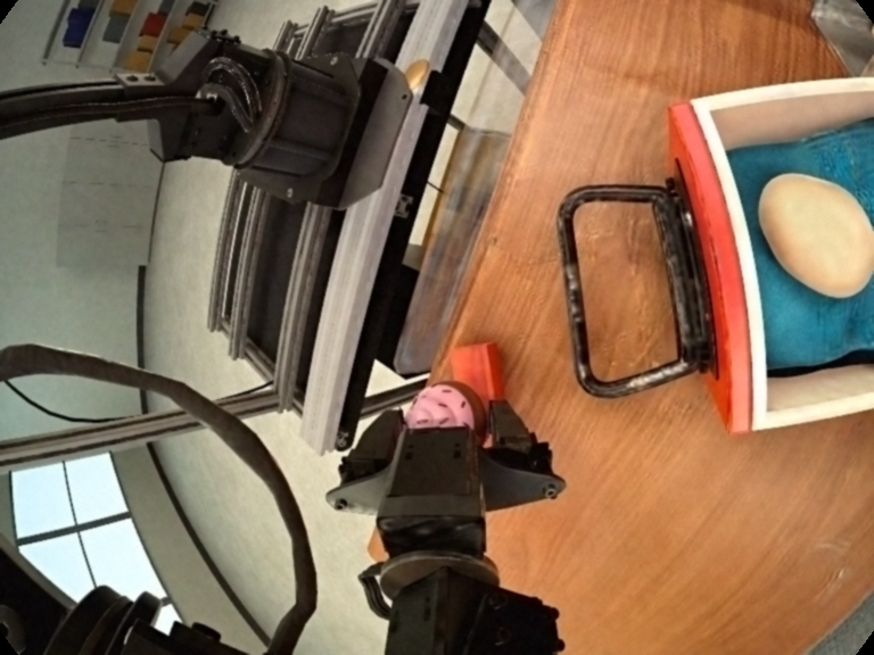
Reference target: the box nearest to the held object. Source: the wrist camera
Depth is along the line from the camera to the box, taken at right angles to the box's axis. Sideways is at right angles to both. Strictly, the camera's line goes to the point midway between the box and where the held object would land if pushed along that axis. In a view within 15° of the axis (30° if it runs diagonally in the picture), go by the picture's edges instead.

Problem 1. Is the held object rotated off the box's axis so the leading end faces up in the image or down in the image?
Down

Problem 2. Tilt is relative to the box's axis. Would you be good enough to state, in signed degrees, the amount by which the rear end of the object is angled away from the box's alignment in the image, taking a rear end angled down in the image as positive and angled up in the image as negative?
-20°
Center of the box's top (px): (478, 418)
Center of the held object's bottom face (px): (471, 426)
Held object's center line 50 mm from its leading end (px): (416, 419)
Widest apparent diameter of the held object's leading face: 50 px
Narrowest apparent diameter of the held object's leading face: 42 px
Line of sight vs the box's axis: 33 degrees
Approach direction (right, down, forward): [0.57, -0.08, 0.82]
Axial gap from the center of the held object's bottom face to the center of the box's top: 10.7 mm
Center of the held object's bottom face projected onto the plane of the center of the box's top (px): (479, 421)
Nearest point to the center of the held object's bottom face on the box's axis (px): (470, 423)
